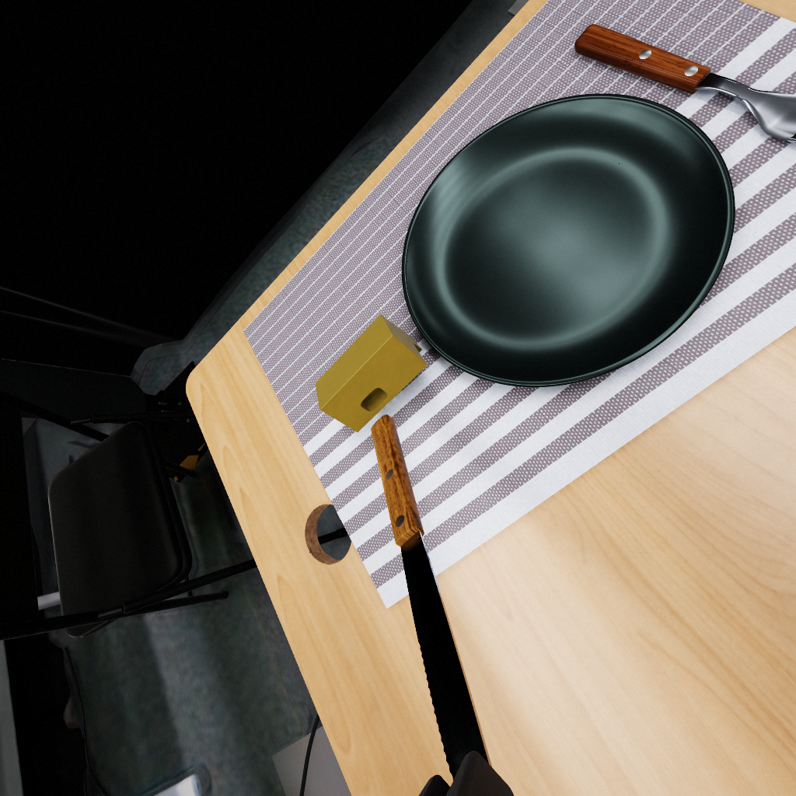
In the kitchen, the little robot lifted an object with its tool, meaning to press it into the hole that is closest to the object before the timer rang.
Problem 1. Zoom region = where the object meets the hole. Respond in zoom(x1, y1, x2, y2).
zoom(330, 350, 460, 480)
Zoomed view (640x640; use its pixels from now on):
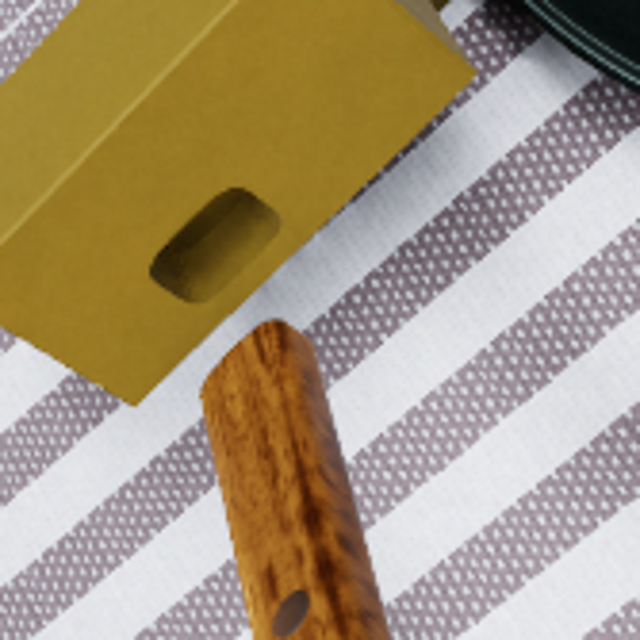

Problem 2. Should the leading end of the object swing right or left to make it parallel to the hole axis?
left

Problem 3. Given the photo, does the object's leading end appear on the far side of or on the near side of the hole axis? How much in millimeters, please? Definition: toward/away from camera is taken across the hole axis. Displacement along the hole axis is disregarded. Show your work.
Leading end at [253, 359], hole at [215, 246]
Gap along the axis ≈ 18.6 mm
Pushed straight in, it lands at [225, 282]
Its miss has a component of 36.7 px to the far side
Scale that way ≈ 5.5 px/mm
Offset = 36.7 / 5.5 = 6.7 mm
=> 6.7 mm to the far side

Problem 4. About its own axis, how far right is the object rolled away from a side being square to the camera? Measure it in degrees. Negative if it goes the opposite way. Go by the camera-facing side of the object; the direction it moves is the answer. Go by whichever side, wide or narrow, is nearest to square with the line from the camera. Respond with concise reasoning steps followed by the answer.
Across its leading end, its midline runs from [219, 393] to [288, 324]
Square to the camera, that would run from [203, 372] to [303, 346]
So it's rolled about 35° left
=> -35

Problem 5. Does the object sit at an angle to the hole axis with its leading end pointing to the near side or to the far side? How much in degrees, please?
6 degrees to the far side

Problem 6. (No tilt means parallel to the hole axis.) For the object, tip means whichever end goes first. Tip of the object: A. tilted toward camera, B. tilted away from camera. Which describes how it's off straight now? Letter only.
B

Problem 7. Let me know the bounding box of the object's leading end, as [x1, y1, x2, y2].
[205, 315, 300, 400]

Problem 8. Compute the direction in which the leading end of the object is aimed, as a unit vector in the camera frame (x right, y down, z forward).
[-0.18, -0.49, 0.86]

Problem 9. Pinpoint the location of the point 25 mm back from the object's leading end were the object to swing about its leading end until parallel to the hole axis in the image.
[297, 476]
